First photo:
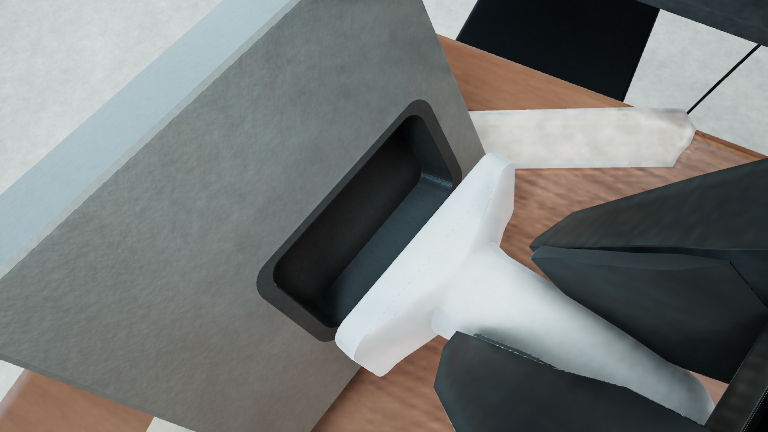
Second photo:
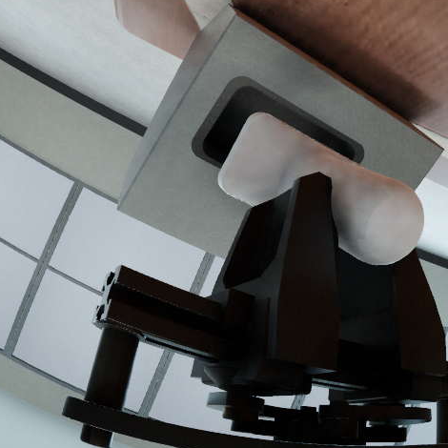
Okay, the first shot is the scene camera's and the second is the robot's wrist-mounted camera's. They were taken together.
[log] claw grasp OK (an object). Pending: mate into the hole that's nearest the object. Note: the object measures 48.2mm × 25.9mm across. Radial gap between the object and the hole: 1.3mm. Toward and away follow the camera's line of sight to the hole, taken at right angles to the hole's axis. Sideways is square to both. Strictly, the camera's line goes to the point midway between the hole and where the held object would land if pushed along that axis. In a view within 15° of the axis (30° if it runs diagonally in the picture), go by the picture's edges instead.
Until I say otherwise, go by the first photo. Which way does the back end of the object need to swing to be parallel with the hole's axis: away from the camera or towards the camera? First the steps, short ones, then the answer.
If it were straight, the object would be seen about 53° from end-on
It's seen about 70° from end-on
Its back end leans 70 - 53 = 17° away from the camera, so its leading end points towards the camera
Final answer: Towards
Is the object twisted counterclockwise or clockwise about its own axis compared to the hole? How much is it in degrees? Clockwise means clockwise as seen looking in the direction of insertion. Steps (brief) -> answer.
Across its leading end, its midline runs from (348, 352) to (494, 177)
Matched to the hole, that would run from (348, 352) to (494, 177)
So it's rolled about 0°
Final answer: 0 degrees
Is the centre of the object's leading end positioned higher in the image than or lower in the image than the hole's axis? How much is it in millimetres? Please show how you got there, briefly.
Leading end at (425, 260), hole at (374, 223)
Gap along the axis ≈ 19.1 mm
Pushed straight in, it lands at (368, 228)
Its miss has a component of 7.0 px down in the image
Scale that way ≈ 4.21 px/mm
Offset = 7.0 / 4.21 = 1.7 mm
Final answer: Lower, 1.7 mm
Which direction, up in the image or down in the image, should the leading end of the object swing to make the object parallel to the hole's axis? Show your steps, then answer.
Leading end at (425, 260)
30 mm back along its center line: (556, 353)
If it were straight, that would be at (557, 332)
The difference has a component of 19.9 px down in the image
At about 5.93 px/mm, that's 19.9 / 5.93 = 3.4 mm
Its back end leans asin(3.4 / 30) = 7° that way, so its leading end points up in the image
Final answer: Down
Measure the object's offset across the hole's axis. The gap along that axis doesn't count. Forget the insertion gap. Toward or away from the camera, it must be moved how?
Away from the camera
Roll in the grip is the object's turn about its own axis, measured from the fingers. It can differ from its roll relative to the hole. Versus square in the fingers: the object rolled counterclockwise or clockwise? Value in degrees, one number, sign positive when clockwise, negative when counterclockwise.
0
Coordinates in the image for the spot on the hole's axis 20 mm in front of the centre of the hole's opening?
(435, 256)
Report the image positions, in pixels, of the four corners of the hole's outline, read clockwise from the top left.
(416, 106), (457, 185), (335, 334), (263, 276)
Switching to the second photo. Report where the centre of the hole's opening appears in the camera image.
(281, 151)
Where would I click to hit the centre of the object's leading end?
(297, 179)
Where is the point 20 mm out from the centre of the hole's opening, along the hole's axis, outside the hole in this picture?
(294, 177)
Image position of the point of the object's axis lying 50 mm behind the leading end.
(392, 226)
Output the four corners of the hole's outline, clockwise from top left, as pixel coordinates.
(242, 80), (360, 150), (316, 210), (197, 150)
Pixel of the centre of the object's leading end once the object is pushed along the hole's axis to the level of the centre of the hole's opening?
(285, 154)
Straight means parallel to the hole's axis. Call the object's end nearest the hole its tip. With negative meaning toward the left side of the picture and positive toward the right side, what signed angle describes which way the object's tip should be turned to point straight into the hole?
+15°
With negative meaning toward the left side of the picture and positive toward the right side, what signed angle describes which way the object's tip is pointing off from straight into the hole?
-15°
